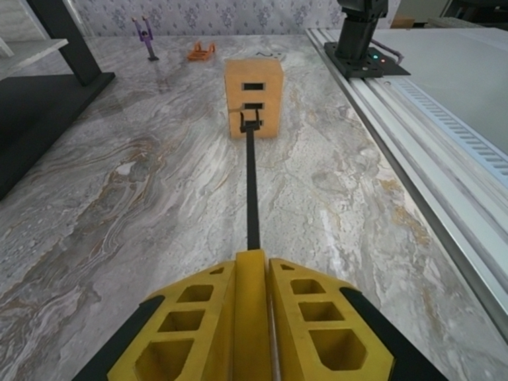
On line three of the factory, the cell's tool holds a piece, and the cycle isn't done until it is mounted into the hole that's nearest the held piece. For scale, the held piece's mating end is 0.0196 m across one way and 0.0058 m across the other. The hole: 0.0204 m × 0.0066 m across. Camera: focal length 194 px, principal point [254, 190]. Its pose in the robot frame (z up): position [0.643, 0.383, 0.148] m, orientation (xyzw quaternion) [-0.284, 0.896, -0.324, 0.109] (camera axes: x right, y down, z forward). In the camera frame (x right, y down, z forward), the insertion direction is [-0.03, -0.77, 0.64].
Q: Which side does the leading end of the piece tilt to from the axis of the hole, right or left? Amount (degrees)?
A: 0°
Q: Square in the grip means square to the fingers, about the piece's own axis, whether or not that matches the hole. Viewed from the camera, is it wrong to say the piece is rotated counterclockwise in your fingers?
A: No
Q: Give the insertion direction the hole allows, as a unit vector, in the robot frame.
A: [0.61, -0.79, 0.00]
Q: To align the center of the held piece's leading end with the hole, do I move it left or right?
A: right
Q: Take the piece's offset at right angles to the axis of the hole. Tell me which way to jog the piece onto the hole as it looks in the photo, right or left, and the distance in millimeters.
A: Right, 5 millimeters
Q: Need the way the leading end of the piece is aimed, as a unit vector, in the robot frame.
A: [0.61, -0.80, -0.03]
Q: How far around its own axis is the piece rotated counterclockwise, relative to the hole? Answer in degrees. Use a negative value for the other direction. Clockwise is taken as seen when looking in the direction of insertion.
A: 11
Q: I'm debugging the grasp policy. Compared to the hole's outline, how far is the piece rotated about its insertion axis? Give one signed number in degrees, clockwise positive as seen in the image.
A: -11°
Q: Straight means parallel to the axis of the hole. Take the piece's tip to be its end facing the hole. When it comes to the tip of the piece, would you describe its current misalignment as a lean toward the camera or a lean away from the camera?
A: Away
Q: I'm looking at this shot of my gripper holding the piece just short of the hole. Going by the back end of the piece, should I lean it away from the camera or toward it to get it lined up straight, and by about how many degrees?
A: Away from the camera, 2°
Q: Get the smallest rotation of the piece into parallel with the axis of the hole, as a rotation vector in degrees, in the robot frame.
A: [-1, -1, 0]
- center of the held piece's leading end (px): [249, 112]
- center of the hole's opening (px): [253, 106]
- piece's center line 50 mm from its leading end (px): [250, 138]
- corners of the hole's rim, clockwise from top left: [244, 103], [262, 103], [262, 108], [244, 109]
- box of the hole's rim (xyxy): [244, 103, 262, 109]
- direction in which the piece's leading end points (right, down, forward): [-0.03, -0.75, 0.67]
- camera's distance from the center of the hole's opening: 23.7 cm
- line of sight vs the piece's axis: 26°
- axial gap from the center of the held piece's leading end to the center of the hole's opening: 11 mm
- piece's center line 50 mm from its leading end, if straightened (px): [250, 139]
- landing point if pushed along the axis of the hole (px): [249, 107]
